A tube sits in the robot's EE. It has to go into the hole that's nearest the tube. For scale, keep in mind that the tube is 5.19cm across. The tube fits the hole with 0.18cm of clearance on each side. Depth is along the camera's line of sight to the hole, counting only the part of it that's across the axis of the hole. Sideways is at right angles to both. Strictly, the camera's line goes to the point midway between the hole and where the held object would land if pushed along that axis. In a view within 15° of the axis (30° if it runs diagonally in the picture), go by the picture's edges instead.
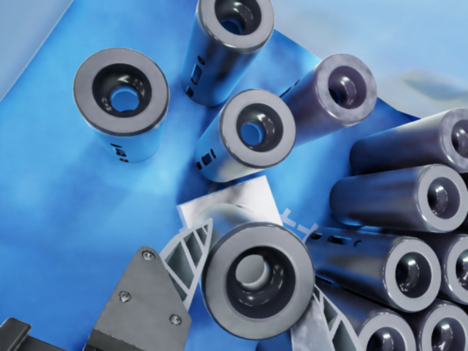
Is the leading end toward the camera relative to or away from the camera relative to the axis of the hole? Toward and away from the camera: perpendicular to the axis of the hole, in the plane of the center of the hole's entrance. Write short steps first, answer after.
Leading end at [222, 235], hole at [241, 238]
Gap along the axis ≈ 8.4 mm
Pushed straight in, it lands at [220, 234]
Its miss has a component of 21.7 px toward the camera
Scale that way ≈ 1.16 px/mm
Offset = 21.7 / 1.16 = 18.7 mm
Final answer: Toward
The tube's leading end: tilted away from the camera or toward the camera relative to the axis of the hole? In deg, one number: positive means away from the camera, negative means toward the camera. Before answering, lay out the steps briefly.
Leading end at [222, 235]
50 mm back along its center line: [234, 250]
If it were straight, that would be at [240, 242]
The difference has a component of 3.6 px toward the camera
At about 1.5 px/mm, that's 3.6 / 1.5 = 2.4 mm
Its tail end leans asin(2.4 / 50) = 3° that way, so its leading end points away from the camera
Final answer: +3
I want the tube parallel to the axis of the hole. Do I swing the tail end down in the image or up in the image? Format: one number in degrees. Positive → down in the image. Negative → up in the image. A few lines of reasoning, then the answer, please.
Leading end at [222, 235]
50 mm back along its center line: [234, 250]
If it were straight, that would be at [240, 242]
The difference has a component of 9.0 px down in the image
At about 1.61 px/mm, that's 9.0 / 1.61 = 5.6 mm
Its tail end leans asin(5.6 / 50) = 6° that way, so its leading end points up in the image
Final answer: -6
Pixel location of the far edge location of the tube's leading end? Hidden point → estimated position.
[252, 246]
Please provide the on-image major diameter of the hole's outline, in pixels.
67 px
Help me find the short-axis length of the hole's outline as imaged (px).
63 px
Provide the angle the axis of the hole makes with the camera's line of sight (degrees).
18 deg
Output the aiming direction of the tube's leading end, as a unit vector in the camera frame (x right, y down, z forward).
[-0.19, 0.01, 0.98]
